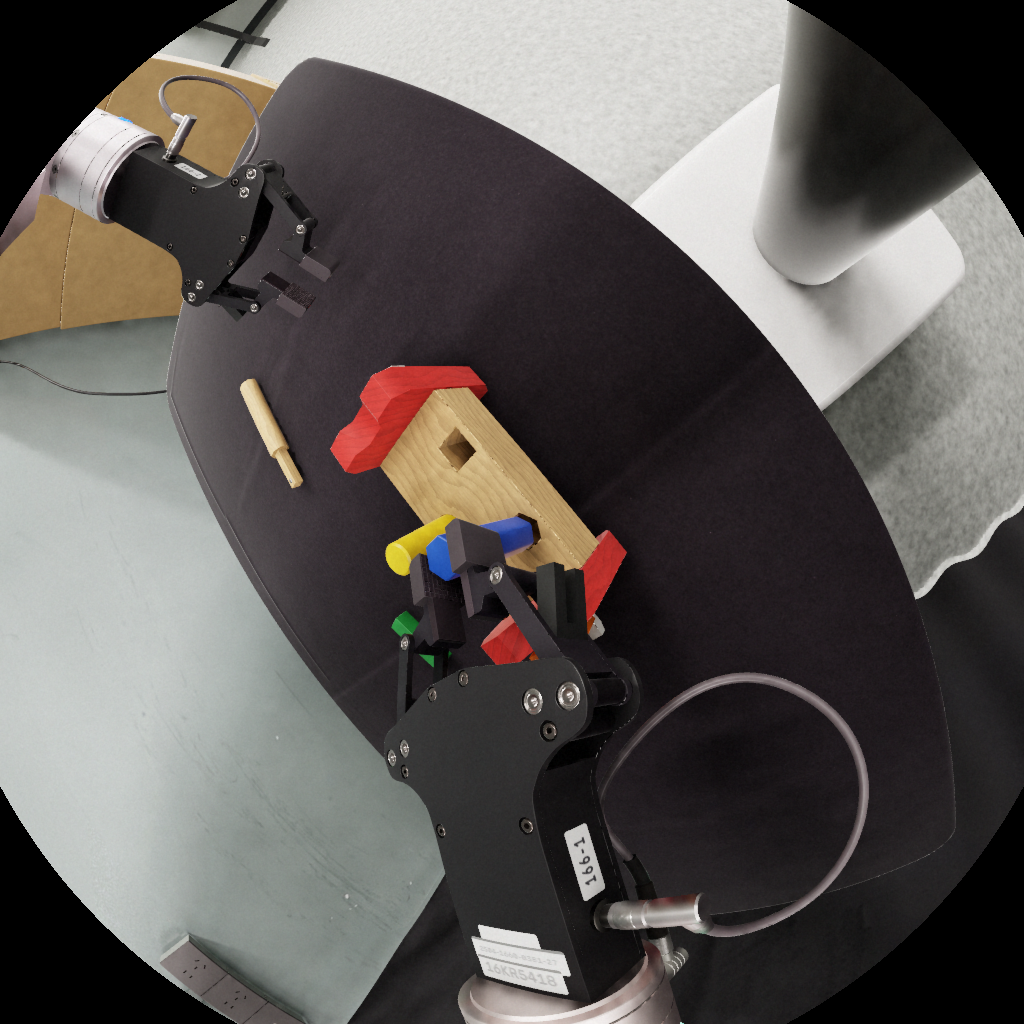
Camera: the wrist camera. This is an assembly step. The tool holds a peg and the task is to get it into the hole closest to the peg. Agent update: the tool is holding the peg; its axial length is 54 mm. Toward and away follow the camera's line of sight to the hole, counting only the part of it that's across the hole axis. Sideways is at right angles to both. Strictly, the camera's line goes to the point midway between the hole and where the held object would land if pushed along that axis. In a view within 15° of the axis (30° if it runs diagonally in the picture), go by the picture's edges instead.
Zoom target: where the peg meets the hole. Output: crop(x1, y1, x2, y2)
crop(460, 490, 560, 590)
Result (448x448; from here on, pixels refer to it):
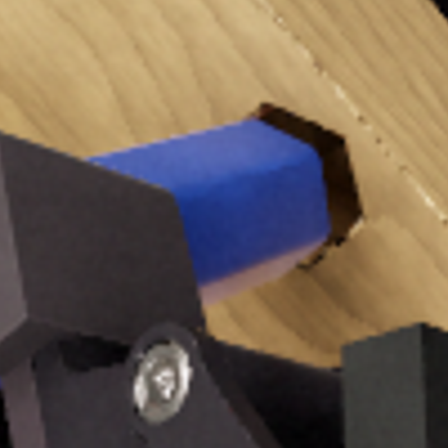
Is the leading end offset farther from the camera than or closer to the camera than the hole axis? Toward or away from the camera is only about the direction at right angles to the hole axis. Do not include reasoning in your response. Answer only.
Farther
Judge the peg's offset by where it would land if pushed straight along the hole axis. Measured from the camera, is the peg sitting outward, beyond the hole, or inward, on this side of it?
Outward
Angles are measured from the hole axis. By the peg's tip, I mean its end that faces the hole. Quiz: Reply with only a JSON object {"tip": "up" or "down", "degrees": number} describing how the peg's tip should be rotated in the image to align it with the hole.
{"tip": "up", "degrees": 11}
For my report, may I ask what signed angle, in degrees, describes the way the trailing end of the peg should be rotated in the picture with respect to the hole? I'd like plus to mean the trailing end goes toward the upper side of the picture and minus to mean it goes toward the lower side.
-11°
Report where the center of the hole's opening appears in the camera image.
[286, 185]
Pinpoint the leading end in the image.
[265, 197]
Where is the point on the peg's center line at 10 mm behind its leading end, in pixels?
[214, 214]
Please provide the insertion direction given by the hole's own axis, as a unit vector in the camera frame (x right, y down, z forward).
[0.45, -0.29, 0.84]
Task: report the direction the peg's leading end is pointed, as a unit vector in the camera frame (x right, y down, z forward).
[0.52, -0.11, 0.85]
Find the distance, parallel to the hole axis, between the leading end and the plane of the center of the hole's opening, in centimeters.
0.22 cm
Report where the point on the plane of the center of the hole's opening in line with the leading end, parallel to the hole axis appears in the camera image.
[275, 190]
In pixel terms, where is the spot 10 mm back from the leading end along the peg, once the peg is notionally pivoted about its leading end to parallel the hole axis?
[221, 232]
